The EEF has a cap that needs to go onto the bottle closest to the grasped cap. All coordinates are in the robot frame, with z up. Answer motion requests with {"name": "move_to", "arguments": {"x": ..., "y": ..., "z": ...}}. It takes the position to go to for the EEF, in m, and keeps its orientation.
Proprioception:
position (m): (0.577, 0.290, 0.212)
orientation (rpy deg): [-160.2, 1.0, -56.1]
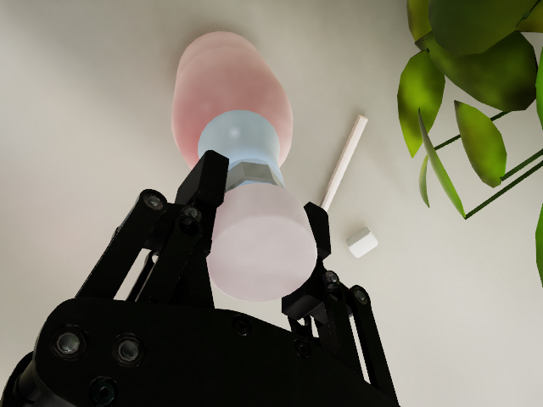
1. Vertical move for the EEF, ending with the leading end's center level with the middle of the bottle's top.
{"name": "move_to", "arguments": {"x": 0.577, "y": 0.290, "z": 0.190}}
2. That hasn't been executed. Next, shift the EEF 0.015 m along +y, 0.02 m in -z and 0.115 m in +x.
{"name": "move_to", "arguments": {"x": 0.692, "y": 0.305, "z": 0.192}}
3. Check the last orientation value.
[-160.2, 1.0, -56.1]
